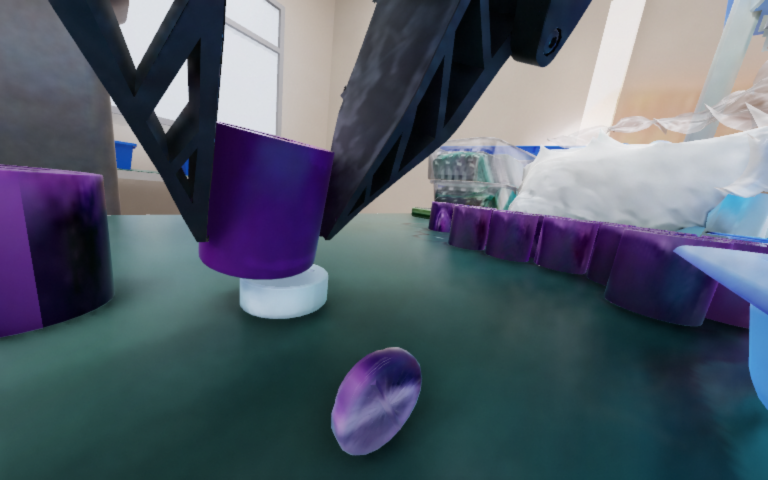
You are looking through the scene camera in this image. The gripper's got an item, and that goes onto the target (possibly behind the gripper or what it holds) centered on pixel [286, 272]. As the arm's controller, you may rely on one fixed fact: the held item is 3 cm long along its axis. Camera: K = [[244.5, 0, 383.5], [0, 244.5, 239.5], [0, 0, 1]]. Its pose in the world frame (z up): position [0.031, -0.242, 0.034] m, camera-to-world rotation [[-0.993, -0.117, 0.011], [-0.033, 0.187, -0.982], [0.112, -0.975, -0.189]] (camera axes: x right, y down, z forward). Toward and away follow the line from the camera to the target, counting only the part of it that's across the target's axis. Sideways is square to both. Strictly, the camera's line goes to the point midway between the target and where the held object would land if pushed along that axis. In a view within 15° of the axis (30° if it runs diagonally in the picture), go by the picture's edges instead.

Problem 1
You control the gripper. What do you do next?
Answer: Swing the item's back end 5 degrees left and 10 degrees away from the camera, pivoting on its leading end. Shift the item 6.3 mm right. Then guide it straight on.

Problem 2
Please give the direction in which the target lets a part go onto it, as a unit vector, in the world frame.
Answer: [0.00, 0.00, -1.00]

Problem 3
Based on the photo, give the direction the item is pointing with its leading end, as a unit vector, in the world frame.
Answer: [0.15, -0.12, -0.98]

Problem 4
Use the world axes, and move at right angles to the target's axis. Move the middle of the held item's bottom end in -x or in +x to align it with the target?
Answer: -x

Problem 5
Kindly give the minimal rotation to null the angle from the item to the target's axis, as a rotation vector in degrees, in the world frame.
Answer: [7, 9, 0]
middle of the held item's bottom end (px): (262, 253)
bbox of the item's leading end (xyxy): [198, 234, 314, 280]
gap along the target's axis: 5.3 mm
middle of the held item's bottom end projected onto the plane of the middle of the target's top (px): (261, 272)
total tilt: 11 degrees
